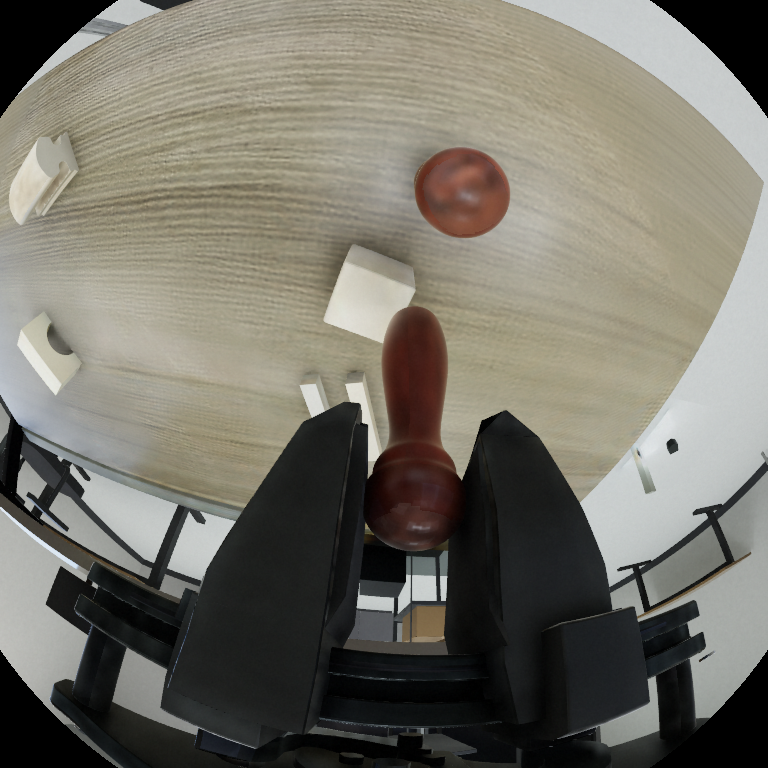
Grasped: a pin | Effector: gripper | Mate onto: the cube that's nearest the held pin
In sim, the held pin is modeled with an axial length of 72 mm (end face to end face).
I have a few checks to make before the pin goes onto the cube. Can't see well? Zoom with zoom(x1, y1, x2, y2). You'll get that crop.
zoom(240, 220, 590, 570)
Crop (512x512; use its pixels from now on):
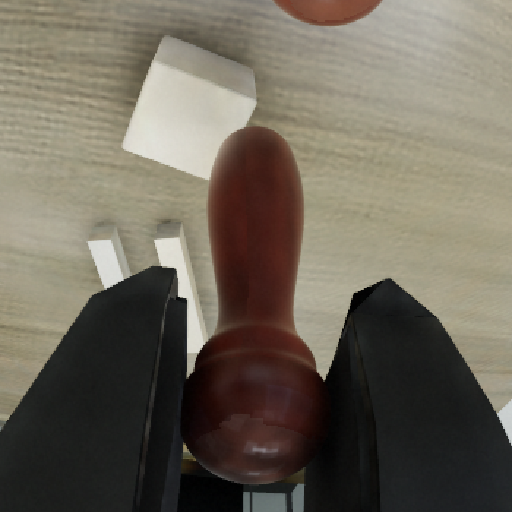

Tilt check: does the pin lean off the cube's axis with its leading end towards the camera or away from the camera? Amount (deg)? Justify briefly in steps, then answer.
Leading end at [255, 159]
50 mm back along its center line: [255, 327]
If it were straight, that would be at [264, 334]
The difference has a component of 5.8 px towards the camera
At about 4.73 px/mm, that's 5.8 / 4.73 = 1.2 mm
Its tail end leans asin(1.2 / 50) = 1° that way, so its leading end points away from the camera
Answer: 1° away

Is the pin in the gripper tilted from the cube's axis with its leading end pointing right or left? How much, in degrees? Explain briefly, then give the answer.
Leading end at [255, 159]
50 mm back along its center line: [255, 327]
If it were straight, that would be at [264, 334]
The difference has a component of 10.5 px left
At about 7.15 px/mm, that's 10.5 / 7.15 = 1.5 mm
Its tail end leans asin(1.5 / 50) = 2° that way, so its leading end points right
Answer: 2° right

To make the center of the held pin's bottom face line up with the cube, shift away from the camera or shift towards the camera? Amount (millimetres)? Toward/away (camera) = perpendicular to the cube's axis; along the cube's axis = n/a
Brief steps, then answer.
Leading end at [255, 159], cube at [186, 126]
Gap along the axis ≈ 24.1 mm
Pushed straight on, it lands at [251, 116]
Its miss has a component of 15.0 px towards the camera
Scale that way ≈ 3.36 px/mm
Offset = 15.0 / 3.36 = 4.5 mm
Answer: 4.5 mm away

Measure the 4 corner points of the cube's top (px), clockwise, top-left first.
[152, 60], [258, 102], [216, 185], [119, 150]

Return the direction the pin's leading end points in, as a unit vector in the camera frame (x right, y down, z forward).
[0.07, -0.60, 0.80]

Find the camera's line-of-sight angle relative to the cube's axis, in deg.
25

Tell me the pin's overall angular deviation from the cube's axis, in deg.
2
